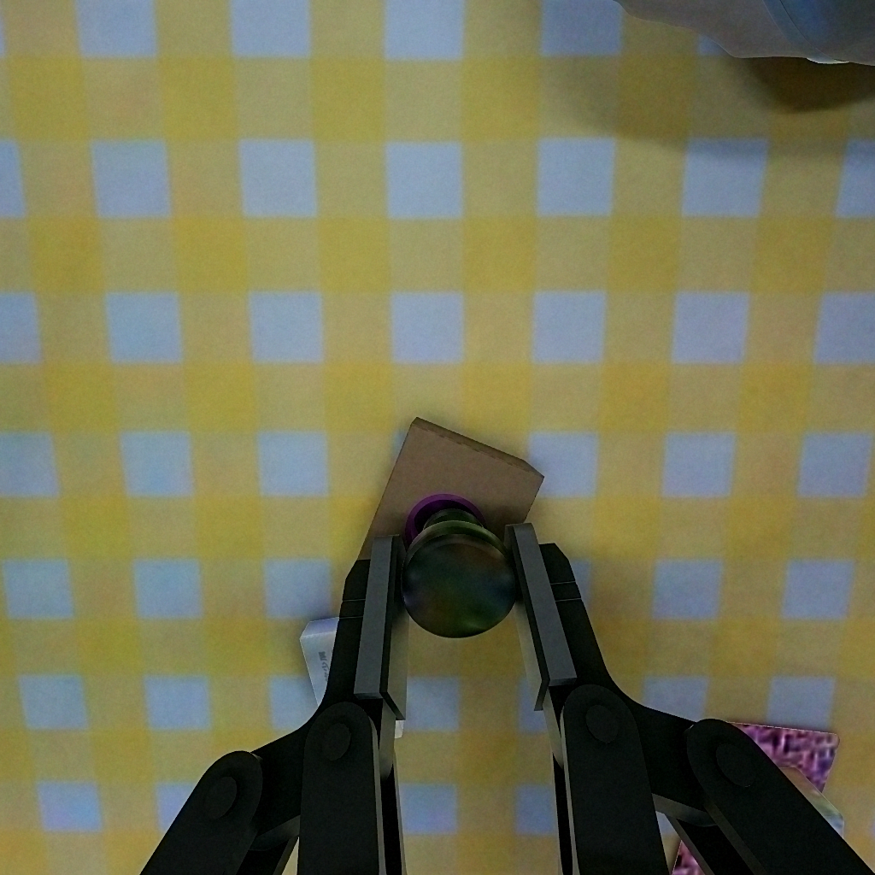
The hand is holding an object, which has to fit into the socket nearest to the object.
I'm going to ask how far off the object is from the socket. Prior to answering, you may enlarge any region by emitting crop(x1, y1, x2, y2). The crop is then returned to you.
crop(400, 470, 540, 610)
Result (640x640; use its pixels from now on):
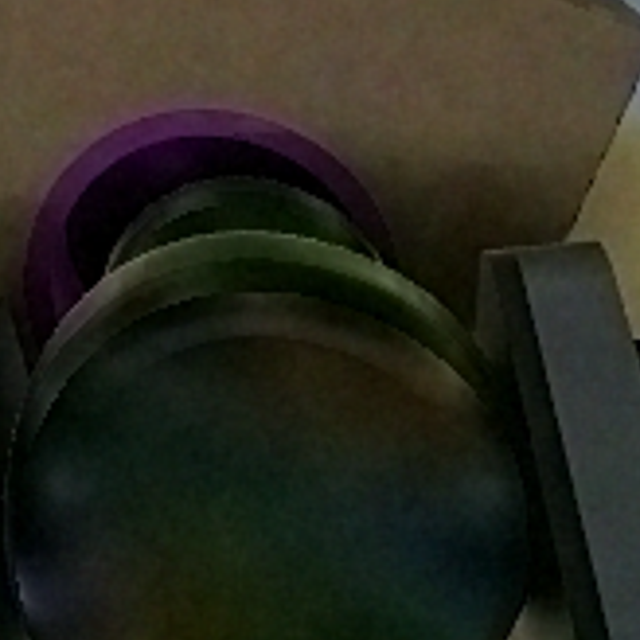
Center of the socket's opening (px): (211,287)
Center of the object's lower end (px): (246,310)
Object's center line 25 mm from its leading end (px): (256,503)
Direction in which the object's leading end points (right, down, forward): [0.02, -0.17, 0.99]
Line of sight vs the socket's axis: 22°
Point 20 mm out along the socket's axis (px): (218,412)
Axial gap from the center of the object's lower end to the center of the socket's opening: 3.2 mm
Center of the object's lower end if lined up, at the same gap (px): (212,305)
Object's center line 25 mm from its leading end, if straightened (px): (265,486)
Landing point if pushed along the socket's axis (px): (244,292)
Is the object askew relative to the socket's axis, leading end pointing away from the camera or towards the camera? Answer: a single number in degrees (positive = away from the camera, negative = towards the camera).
-2
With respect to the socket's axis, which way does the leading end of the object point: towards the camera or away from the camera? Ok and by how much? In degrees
Towards, 2°
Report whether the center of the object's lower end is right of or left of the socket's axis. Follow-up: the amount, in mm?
Right, 2.4 mm
